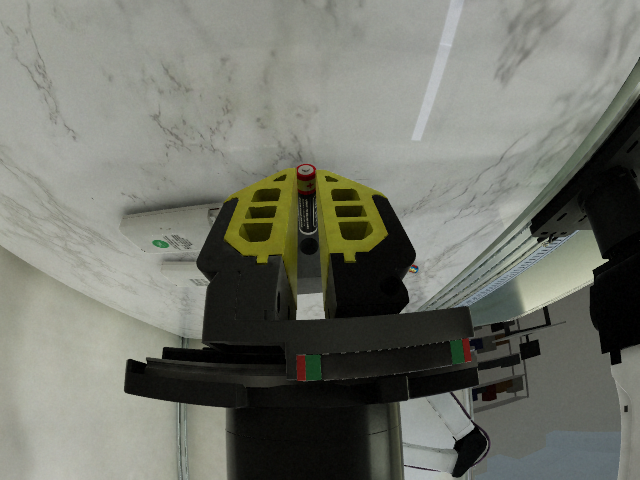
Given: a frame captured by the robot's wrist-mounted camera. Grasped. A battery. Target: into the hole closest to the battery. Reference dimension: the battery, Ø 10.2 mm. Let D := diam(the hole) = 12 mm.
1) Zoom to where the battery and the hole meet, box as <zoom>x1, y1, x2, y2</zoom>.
<zoom>260, 160, 380, 280</zoom>
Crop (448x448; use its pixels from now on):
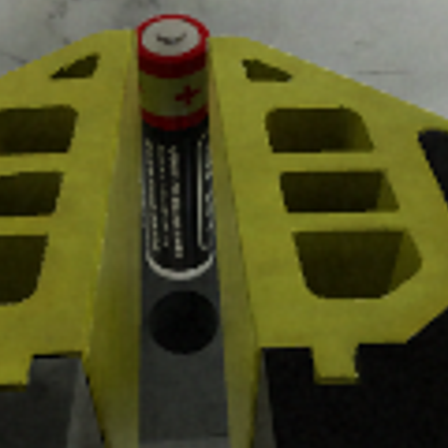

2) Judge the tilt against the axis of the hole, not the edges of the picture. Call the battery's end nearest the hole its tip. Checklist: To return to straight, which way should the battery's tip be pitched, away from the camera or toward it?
The tip should be pitched 10° away from the camera.

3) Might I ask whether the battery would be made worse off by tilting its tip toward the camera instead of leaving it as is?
Yes

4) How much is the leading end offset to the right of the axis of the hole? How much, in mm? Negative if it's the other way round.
0.4

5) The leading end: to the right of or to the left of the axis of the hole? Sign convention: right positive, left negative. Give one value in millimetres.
0.4

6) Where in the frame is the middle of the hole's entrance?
(183, 321)

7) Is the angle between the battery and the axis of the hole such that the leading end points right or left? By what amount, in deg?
left, 1°

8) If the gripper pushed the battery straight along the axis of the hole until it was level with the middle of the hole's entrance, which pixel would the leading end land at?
(185, 311)

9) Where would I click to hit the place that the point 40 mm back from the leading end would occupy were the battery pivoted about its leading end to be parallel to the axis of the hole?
(169, 98)

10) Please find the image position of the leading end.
(180, 257)

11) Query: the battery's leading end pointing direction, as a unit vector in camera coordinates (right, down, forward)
[0.00, 0.60, 0.80]

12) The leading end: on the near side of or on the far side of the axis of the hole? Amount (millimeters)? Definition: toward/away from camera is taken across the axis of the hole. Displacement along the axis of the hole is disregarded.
far side, 1.9 mm
